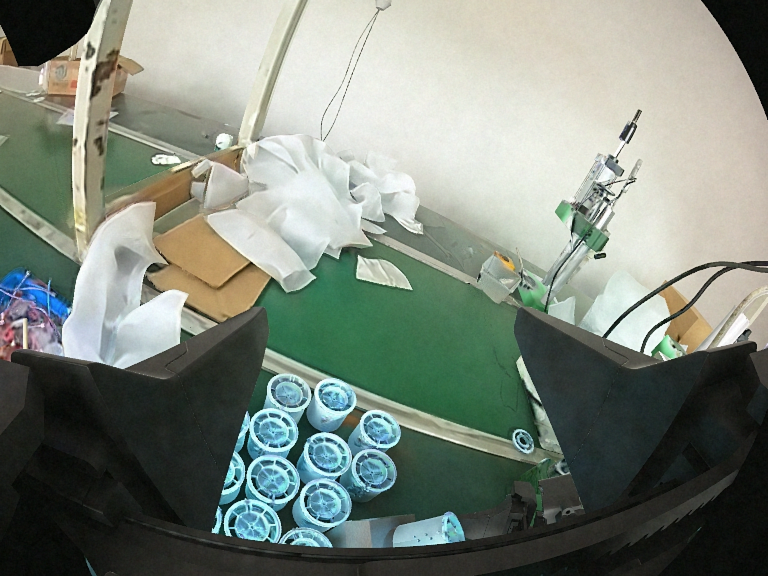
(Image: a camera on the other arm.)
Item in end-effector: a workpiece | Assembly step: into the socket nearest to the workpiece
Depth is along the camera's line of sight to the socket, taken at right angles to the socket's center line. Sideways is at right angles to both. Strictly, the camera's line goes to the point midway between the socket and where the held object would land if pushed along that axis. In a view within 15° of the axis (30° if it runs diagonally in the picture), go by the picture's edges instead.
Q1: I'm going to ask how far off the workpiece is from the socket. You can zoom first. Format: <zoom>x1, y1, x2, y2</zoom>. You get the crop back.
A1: <zoom>370, 446, 500, 576</zoom>
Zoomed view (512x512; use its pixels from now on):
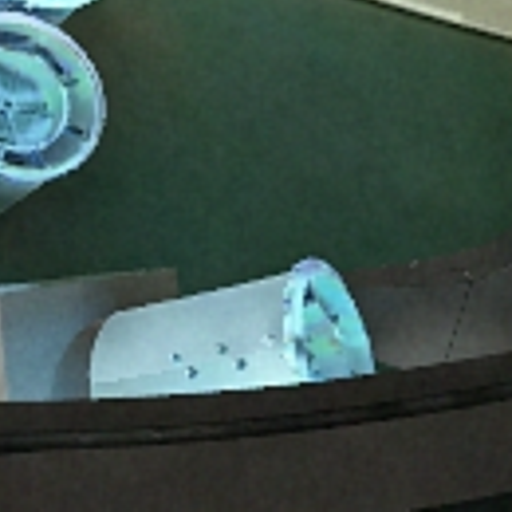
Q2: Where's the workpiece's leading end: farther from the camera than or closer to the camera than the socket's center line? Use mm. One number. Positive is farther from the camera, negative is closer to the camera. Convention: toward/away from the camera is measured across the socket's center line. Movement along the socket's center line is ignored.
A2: 5.7
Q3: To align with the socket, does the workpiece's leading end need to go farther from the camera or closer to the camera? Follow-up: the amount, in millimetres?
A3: Closer, 5.7 mm
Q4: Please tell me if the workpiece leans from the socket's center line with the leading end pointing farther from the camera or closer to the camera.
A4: Closer
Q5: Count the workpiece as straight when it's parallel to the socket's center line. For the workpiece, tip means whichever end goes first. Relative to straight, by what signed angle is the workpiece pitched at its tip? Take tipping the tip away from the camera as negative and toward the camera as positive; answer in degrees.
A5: +5°
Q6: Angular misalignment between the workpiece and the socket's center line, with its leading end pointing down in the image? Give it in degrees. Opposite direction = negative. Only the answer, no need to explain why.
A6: 7
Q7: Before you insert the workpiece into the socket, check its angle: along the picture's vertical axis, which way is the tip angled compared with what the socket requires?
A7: Down
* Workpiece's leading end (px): (139, 400)
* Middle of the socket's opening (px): (111, 416)
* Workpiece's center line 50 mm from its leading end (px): (322, 363)
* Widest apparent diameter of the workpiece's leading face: 182 px
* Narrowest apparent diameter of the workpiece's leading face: 91 px
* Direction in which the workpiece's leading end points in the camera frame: [-0.85, 0.45, 0.27]
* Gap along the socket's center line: 4.9 mm
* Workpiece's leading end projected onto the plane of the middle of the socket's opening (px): (123, 401)
